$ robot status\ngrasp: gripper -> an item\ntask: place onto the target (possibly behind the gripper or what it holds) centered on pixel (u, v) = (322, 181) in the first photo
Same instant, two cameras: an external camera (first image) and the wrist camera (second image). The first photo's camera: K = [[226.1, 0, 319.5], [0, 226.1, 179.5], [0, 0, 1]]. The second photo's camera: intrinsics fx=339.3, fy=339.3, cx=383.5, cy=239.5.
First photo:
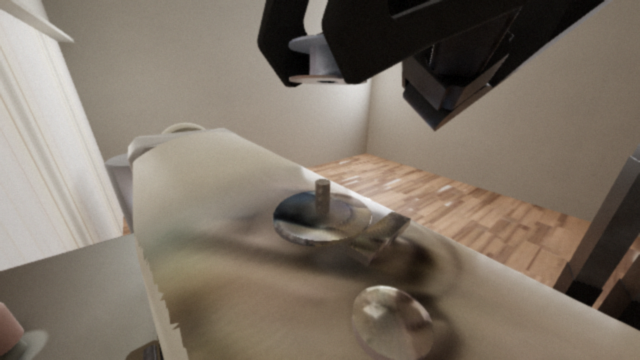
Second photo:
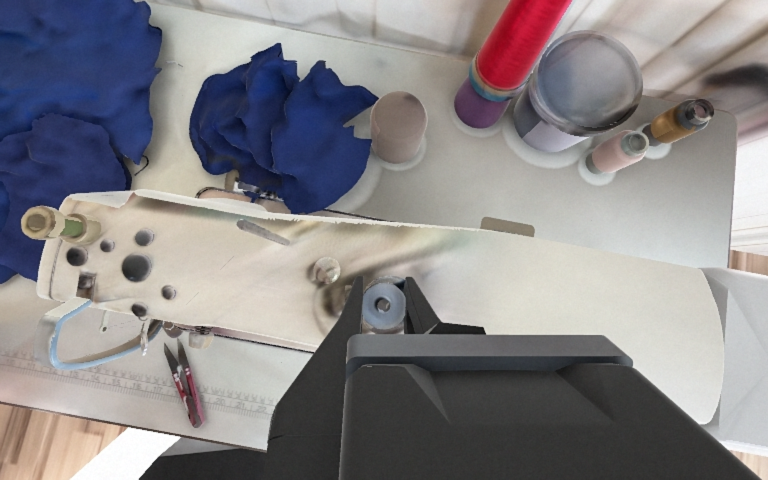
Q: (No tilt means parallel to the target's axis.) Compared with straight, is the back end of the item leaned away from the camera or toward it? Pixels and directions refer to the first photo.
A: Away from the camera
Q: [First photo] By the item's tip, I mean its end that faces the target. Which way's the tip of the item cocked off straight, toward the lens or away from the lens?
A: Toward
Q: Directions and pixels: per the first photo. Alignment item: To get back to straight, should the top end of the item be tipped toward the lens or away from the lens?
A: The top end should be tipped 4° toward the lens.
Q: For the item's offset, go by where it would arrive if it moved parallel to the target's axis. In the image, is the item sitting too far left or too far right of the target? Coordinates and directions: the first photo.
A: Right
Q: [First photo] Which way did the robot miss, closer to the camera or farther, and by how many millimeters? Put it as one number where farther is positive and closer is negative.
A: -8 mm
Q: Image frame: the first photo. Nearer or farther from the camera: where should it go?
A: farther
